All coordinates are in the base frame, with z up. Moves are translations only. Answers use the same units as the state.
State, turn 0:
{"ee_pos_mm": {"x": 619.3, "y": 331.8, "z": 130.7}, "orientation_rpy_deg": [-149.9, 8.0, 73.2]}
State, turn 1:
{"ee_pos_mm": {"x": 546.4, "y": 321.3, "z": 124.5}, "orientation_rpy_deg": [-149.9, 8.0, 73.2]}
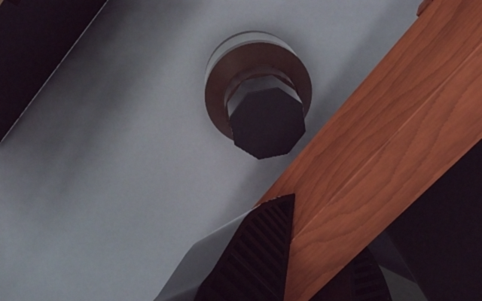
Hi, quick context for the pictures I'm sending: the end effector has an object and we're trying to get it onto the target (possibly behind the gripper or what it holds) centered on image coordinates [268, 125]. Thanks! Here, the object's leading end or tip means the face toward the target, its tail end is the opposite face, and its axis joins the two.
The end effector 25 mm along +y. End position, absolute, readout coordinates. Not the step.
{"x": 546.4, "y": 346.3, "z": 124.5}
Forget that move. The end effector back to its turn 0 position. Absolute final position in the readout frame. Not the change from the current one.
{"x": 619.3, "y": 331.8, "z": 130.7}
